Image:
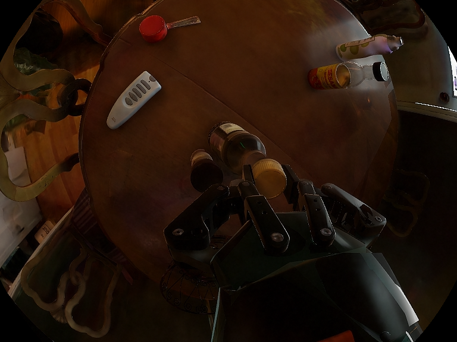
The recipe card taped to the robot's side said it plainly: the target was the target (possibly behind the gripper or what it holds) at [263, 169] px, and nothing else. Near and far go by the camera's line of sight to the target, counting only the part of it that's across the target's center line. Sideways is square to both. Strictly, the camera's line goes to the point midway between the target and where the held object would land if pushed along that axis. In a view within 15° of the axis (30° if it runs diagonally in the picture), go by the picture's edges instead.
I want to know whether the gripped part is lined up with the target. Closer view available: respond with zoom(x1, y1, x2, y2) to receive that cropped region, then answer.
zoom(220, 120, 320, 220)
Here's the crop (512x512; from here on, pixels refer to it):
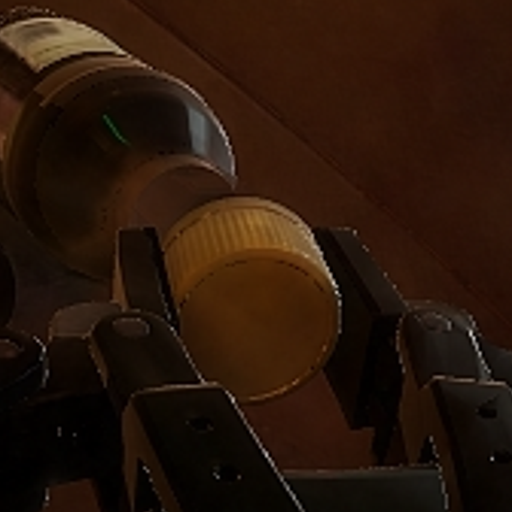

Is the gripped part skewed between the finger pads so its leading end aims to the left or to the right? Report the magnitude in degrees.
Right, 1°

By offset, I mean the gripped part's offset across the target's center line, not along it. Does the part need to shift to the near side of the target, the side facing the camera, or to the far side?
near

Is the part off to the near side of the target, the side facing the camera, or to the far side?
far

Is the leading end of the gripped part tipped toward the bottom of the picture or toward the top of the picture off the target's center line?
Up

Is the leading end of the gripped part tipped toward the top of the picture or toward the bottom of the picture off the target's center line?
Up

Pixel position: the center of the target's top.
[220, 252]

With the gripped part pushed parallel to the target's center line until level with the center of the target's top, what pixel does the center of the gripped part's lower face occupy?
[223, 268]

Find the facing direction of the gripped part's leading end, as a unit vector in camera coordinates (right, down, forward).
[0.04, -0.46, 0.89]

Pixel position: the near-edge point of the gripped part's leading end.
[173, 223]

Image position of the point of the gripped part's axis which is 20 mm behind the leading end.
[253, 334]

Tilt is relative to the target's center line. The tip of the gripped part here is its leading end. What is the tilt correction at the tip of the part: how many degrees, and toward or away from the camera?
7° toward the camera

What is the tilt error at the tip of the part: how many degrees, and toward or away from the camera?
7° away from the camera

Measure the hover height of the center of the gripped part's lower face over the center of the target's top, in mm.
5.7 mm

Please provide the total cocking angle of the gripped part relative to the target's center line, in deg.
17°
